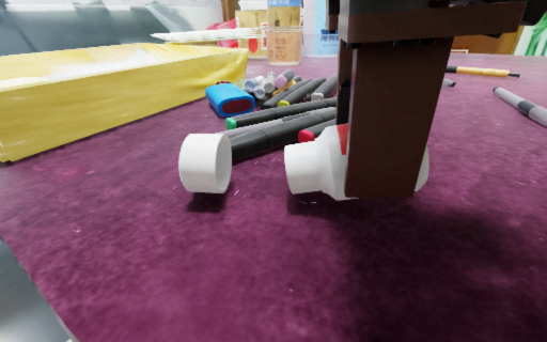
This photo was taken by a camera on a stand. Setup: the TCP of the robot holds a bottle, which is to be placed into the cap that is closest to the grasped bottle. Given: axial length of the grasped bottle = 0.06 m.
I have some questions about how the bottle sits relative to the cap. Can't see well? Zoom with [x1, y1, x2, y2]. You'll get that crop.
[160, 40, 360, 240]
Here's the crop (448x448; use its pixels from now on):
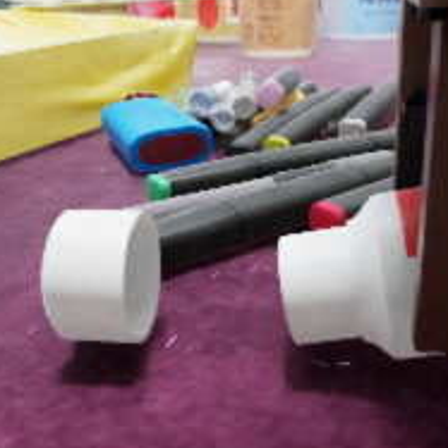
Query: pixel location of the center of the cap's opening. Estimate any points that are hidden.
(143, 277)
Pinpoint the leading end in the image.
(290, 290)
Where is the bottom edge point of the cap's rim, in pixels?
(141, 337)
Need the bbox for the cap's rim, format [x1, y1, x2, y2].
[124, 217, 159, 336]
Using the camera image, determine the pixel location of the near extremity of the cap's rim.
(124, 276)
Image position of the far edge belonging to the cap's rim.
(159, 278)
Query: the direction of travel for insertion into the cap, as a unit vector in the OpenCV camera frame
[-0.99, -0.04, 0.10]
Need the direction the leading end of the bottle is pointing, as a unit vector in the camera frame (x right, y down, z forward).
[-0.97, 0.14, 0.21]
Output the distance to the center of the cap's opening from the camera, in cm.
14.5 cm
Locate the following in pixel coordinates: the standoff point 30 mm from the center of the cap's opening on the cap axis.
(273, 282)
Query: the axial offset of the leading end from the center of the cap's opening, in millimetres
34 mm
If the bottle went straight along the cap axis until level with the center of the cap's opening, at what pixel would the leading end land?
(144, 284)
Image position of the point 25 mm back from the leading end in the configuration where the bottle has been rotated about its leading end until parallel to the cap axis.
(402, 295)
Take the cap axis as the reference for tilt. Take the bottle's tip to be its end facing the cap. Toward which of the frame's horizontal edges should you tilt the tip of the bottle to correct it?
Toward the top edge
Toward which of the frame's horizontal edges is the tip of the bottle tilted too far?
Toward the bottom edge
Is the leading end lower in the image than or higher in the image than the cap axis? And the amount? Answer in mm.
lower, 2 mm
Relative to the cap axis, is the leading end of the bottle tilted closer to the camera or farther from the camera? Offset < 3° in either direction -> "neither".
farther
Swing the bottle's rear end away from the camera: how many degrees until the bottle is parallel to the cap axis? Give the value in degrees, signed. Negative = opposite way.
6
